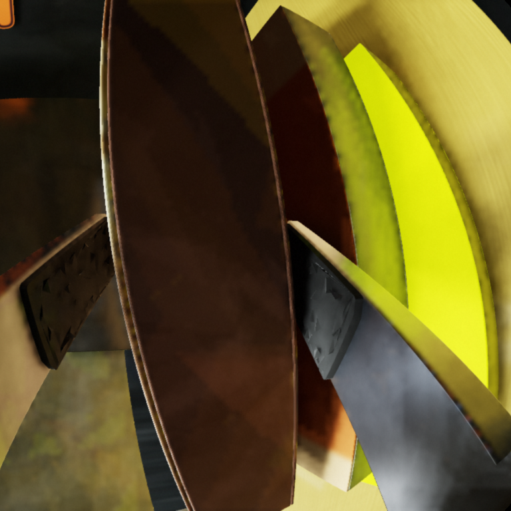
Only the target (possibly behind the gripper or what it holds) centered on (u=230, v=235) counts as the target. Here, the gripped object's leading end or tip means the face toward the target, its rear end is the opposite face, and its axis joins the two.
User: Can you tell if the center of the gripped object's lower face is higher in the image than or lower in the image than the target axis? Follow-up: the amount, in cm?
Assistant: higher, 2.2 cm
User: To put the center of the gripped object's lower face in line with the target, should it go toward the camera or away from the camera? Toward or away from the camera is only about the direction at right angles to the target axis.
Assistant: away
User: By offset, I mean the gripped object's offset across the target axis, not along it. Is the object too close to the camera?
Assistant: Yes.
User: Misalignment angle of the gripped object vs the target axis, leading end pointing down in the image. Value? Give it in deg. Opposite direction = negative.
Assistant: -10
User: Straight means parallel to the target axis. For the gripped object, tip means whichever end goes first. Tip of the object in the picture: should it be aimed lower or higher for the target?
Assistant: lower
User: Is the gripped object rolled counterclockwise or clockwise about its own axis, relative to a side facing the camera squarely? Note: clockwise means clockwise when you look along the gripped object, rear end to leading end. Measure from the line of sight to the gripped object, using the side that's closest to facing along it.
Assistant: counterclockwise
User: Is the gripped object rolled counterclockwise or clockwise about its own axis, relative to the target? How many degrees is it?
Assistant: clockwise, 11 deg
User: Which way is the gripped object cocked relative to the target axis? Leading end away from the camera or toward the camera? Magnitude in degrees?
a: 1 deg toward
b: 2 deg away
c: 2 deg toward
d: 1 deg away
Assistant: c
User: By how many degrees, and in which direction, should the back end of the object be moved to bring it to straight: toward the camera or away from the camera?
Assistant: 2°, toward the camera
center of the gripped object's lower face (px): (184, 193)
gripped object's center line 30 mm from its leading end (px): (127, 199)
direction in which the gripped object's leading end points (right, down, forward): [0.92, -0.16, 0.36]
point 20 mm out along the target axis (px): (199, 234)
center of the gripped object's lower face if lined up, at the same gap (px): (178, 233)
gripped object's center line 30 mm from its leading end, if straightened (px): (127, 188)
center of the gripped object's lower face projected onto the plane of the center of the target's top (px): (237, 198)
